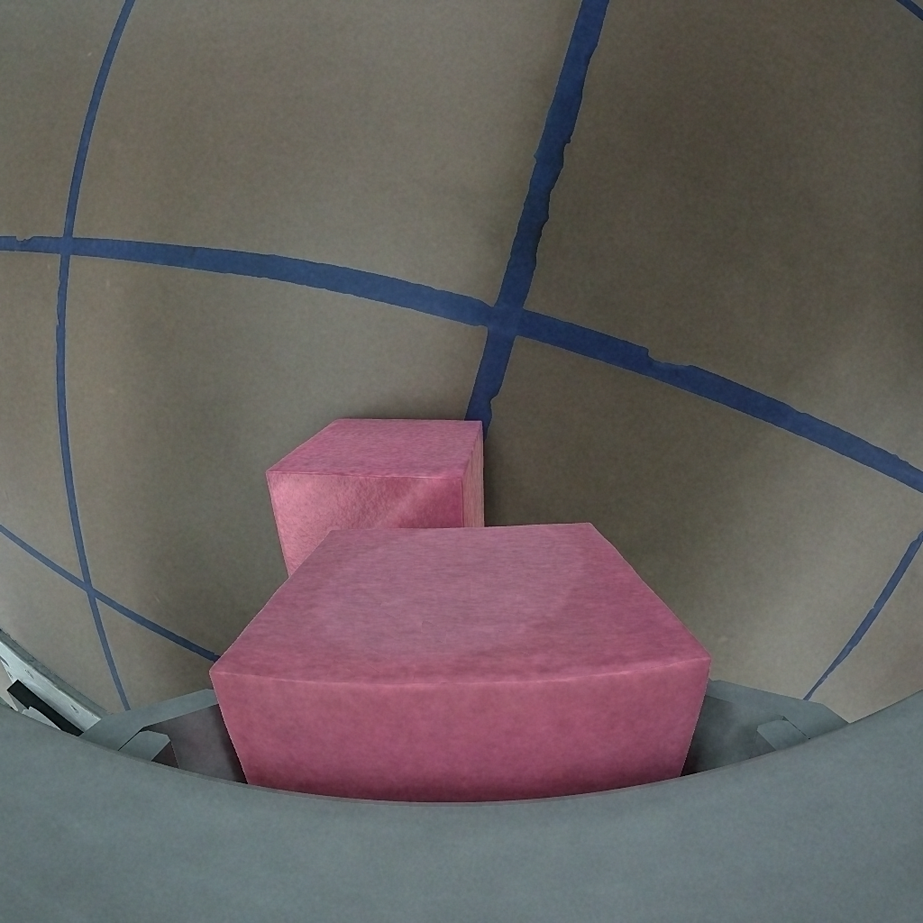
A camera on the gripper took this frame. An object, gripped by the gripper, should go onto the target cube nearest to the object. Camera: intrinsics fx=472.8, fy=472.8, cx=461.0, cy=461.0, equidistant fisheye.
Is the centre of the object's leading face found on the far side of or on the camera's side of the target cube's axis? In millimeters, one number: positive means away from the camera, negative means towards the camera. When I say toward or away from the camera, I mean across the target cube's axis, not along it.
-11
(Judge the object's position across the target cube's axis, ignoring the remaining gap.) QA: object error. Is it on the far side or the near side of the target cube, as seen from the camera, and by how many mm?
Near side, 11 mm
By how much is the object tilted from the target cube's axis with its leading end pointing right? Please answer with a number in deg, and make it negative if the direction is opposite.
-3.1
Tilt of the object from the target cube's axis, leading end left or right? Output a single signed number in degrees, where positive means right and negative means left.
-3.1
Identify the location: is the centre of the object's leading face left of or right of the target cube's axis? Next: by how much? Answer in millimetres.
31 mm right
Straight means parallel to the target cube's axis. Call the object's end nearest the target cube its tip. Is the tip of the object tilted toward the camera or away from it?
away
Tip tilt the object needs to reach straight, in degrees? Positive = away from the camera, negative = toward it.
-14.2°
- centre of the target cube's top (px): (367, 565)
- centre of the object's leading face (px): (462, 642)
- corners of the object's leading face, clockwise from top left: (328, 527), (590, 520), (574, 726), (357, 731)
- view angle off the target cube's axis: 38.6 deg
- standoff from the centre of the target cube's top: 29 mm
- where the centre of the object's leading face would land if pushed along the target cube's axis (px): (476, 575)
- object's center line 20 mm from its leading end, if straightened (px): (449, 705)
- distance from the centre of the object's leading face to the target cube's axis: 33 mm
